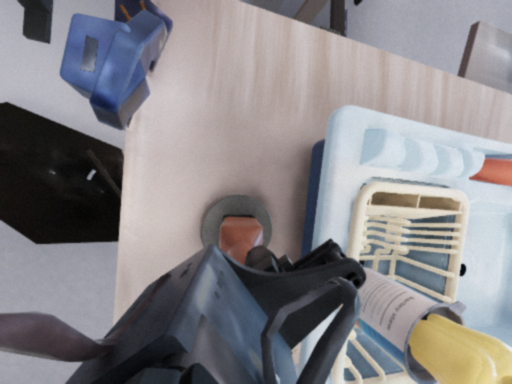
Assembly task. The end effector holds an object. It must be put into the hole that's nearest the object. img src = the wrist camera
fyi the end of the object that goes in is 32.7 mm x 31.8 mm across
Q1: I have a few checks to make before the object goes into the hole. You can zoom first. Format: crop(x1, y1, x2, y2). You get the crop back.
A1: crop(200, 200, 300, 300)
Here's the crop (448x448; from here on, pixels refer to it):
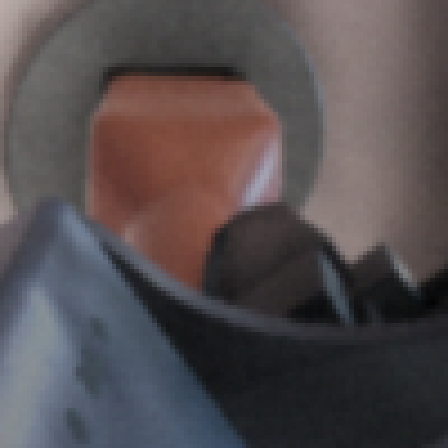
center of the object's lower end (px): [180, 147]
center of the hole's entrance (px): [172, 139]
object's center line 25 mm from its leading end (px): [181, 182]
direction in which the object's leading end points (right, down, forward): [-0.08, -0.11, 0.99]
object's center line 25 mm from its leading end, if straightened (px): [211, 176]
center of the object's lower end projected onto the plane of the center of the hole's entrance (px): [171, 140]

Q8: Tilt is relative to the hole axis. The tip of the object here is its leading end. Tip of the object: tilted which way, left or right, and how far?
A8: 13° to the right

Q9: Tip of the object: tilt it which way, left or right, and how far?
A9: 13° to the left
